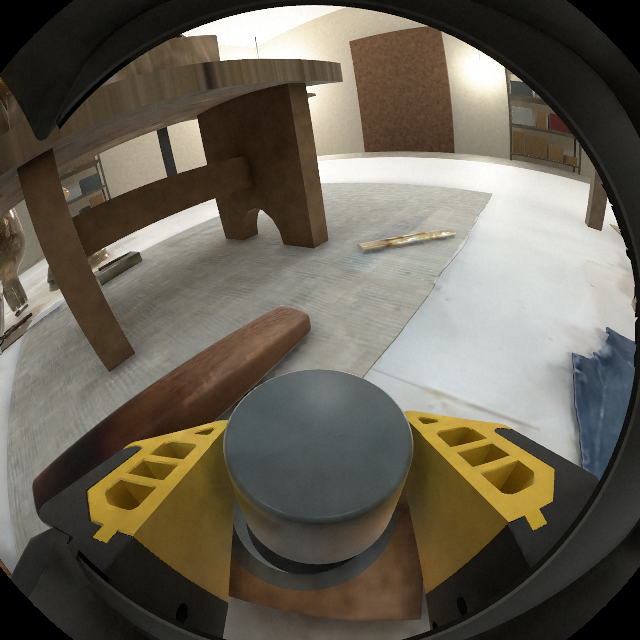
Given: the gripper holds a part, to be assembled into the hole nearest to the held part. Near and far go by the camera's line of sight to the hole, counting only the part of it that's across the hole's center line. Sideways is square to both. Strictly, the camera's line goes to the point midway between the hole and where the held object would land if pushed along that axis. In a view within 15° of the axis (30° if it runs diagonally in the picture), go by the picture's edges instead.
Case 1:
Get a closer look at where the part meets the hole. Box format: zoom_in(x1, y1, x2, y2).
zoom_in(80, 280, 440, 640)
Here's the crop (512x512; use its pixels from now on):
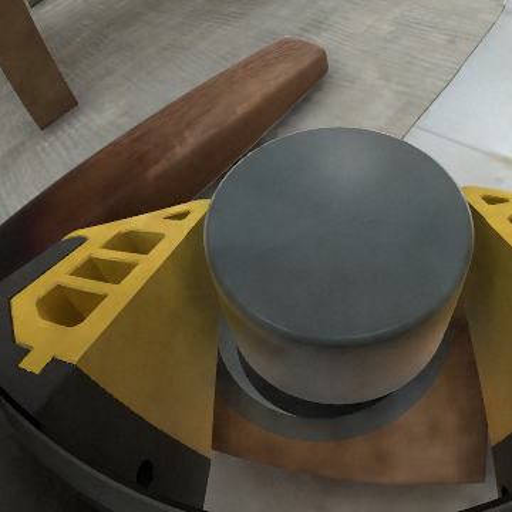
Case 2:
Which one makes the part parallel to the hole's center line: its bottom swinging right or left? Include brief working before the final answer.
Bottom at (338, 300)
30 mm back along its center line: (338, 248)
If it were straight, that would be at (317, 253)
The difference has a component of 21.1 px right
At about 4.71 px/mm, that's 21.1 / 4.71 = 4.5 mm
Its back end leans asin(4.5 / 30) = 9° that way, so its bottom points left
=> Right
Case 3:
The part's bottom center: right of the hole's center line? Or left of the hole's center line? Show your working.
Bottom at (338, 300), hole at (318, 315)
Gap along the axis ≈ 4.7 mm
Pushed straight in, it lands at (340, 305)
Its miss has a component of 24.8 px right
Scale that way ≈ 3.54 px/mm
Offset = 24.8 / 3.54 = 7.0 mm
=> Right
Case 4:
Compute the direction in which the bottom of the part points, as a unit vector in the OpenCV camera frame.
[-0.01, 0.84, 0.54]
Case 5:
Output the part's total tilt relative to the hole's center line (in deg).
9°
